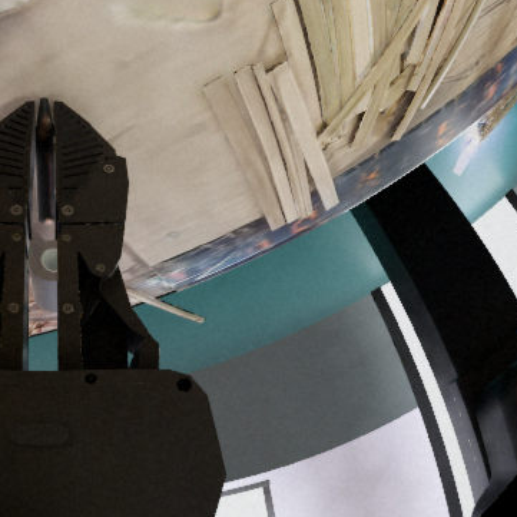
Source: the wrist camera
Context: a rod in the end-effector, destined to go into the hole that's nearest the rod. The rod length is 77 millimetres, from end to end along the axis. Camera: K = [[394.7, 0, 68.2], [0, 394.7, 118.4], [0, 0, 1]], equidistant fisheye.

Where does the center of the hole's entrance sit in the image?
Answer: (54, 260)
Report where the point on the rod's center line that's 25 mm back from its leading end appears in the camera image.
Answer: (45, 185)
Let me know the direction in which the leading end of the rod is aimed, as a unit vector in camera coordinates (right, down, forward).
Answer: [-0.01, 0.91, 0.42]
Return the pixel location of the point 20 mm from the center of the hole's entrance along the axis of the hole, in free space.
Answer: (53, 241)
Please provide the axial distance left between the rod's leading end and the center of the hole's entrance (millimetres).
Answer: 30.3
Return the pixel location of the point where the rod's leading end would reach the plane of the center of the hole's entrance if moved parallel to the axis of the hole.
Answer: (48, 249)
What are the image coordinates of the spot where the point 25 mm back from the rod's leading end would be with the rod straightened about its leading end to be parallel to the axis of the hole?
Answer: (44, 191)
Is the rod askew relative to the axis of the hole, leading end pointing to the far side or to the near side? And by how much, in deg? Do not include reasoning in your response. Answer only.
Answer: 11° to the near side
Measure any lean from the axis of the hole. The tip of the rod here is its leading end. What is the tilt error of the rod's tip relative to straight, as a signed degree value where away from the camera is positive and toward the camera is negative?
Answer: -11°
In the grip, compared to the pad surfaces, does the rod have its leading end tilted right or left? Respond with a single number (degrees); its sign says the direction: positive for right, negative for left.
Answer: 0
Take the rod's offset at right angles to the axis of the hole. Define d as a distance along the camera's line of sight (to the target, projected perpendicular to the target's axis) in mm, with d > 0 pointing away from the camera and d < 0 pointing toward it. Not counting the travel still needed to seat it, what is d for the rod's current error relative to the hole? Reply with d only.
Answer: 8.6
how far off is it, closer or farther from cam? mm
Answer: farther, 8.6 mm
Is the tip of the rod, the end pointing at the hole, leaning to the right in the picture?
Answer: No
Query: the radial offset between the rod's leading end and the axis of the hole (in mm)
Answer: 9.1
